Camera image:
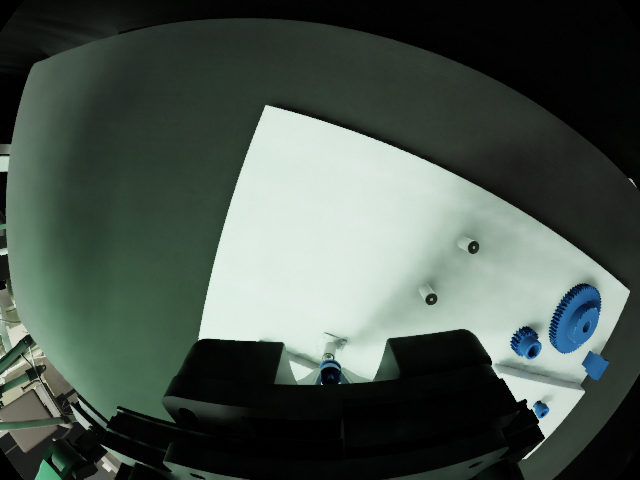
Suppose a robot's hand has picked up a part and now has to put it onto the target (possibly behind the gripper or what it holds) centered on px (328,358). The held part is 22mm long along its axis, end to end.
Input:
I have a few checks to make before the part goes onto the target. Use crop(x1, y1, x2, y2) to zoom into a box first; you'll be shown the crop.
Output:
crop(300, 320, 400, 420)
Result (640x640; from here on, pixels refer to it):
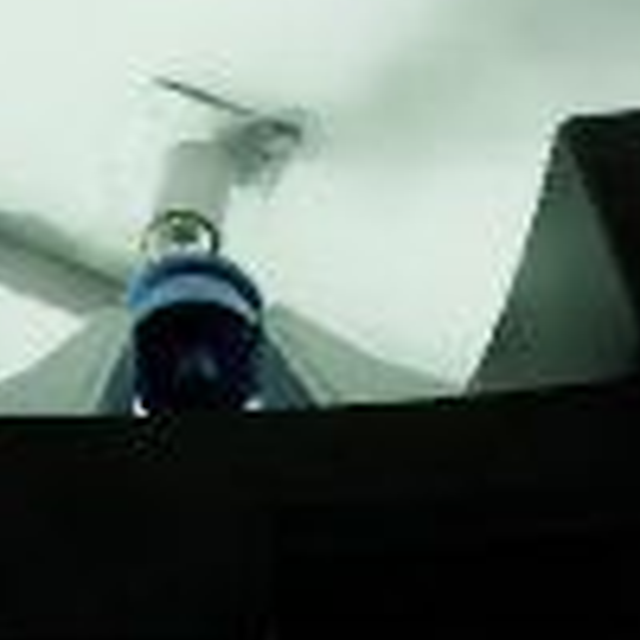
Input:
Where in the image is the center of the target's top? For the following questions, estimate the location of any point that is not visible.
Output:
[180, 246]
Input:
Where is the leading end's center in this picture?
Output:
[193, 314]
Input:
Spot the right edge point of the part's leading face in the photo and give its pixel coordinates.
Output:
[265, 326]
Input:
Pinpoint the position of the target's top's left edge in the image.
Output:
[140, 238]
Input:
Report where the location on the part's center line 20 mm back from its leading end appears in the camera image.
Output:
[196, 383]
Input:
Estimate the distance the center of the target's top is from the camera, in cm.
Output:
17.9 cm
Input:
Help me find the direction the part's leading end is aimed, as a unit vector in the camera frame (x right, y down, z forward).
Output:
[0.03, 0.16, 0.99]
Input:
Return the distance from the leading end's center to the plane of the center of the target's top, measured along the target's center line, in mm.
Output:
6.6 mm
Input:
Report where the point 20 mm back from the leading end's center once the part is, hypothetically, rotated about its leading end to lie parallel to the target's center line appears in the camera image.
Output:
[168, 440]
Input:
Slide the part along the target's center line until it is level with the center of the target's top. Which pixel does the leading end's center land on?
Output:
[201, 277]
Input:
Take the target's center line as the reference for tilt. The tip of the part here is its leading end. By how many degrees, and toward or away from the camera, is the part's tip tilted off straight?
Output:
19 degrees, away from the camera.
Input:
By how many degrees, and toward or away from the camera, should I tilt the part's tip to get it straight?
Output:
19 degrees, toward the camera.
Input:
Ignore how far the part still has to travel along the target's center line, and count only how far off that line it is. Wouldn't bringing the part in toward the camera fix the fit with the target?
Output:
Yes
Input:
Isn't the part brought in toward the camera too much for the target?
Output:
No
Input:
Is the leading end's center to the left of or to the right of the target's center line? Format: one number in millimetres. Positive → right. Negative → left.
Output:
2.7
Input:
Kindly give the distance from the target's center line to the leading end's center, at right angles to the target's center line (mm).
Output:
4.5 mm
